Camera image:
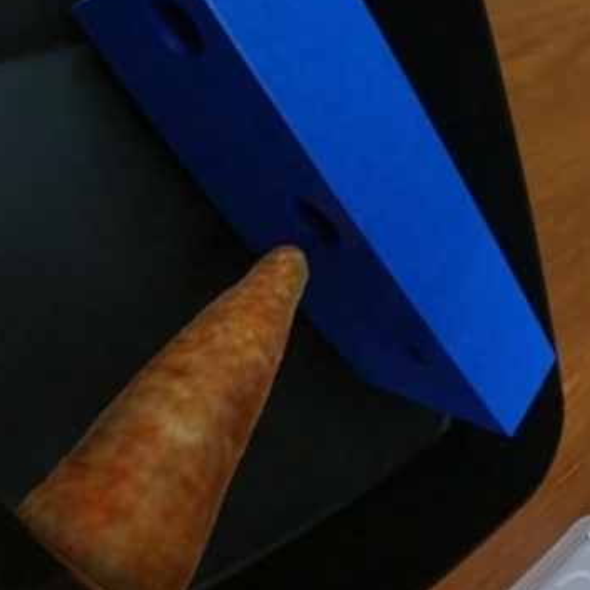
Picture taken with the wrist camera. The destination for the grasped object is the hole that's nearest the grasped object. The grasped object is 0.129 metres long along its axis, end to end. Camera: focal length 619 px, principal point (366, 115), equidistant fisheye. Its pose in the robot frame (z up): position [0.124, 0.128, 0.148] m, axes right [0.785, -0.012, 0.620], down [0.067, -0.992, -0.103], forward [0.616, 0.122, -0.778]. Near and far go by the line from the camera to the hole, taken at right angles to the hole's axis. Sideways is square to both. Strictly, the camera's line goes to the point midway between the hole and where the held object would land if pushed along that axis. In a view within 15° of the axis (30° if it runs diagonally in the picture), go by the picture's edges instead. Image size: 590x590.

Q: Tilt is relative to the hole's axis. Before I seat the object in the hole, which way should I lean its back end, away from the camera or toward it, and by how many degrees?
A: Away from the camera, by 27 degrees.
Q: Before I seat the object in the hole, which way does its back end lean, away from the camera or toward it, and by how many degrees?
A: Toward the camera, by 27 degrees.
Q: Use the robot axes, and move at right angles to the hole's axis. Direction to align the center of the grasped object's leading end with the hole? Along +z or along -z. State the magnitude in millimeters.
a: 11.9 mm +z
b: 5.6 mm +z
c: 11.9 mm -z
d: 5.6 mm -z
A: b
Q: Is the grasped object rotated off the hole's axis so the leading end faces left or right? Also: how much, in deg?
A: Left, 6 degrees
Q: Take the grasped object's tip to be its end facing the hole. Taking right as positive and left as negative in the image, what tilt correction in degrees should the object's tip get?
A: 6°
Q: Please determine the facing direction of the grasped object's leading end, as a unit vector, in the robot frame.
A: [0.72, 0.53, -0.44]
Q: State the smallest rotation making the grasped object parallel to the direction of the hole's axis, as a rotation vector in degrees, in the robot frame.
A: [18, -19, 6]
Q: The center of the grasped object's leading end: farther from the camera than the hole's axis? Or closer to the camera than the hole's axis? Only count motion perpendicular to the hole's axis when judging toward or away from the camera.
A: Farther
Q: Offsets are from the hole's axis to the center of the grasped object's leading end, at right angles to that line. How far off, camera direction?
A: 6.9 mm too far from the camera.
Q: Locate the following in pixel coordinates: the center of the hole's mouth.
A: (312, 222)
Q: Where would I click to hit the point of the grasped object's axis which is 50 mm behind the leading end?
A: (167, 456)
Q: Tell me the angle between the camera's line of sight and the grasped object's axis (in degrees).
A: 45 degrees
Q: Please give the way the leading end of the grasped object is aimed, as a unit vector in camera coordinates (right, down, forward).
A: [0.29, -0.43, 0.86]
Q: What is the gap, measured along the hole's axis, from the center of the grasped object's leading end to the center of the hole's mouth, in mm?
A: 4.3 mm
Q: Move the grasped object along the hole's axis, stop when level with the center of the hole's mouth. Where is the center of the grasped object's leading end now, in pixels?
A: (309, 236)
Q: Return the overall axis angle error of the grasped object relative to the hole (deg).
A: 27 degrees
